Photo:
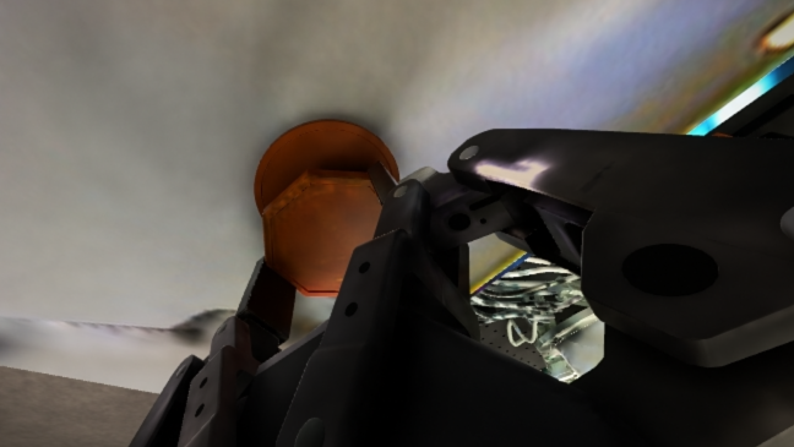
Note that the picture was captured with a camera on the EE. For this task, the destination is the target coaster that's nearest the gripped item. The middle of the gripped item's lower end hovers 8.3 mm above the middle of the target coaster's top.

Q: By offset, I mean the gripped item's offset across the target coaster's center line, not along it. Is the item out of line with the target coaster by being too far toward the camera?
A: No
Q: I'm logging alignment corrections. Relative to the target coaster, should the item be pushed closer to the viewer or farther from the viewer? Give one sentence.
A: It should be pushed closer to the viewer.
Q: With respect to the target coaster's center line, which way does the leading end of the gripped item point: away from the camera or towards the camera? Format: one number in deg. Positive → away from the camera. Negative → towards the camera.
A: +5
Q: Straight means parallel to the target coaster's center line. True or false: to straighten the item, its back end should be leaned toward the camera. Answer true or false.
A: false
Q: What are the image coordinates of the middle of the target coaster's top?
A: [328, 196]
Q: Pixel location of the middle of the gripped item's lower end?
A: [334, 236]
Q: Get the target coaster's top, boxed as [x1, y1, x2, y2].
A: [254, 120, 399, 251]
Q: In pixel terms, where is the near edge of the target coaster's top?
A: [317, 120]
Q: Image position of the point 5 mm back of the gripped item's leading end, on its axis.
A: [335, 242]
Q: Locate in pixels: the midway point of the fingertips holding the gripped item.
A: [328, 225]
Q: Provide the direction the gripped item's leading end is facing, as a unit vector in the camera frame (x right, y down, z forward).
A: [-0.08, -0.50, 0.86]
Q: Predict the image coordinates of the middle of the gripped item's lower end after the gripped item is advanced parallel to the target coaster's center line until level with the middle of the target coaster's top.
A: [333, 226]
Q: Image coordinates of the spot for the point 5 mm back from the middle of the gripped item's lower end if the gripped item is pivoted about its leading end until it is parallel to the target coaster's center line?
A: [335, 242]
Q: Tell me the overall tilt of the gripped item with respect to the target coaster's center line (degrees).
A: 5°
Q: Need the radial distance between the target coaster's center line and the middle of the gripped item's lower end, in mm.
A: 17.1 mm
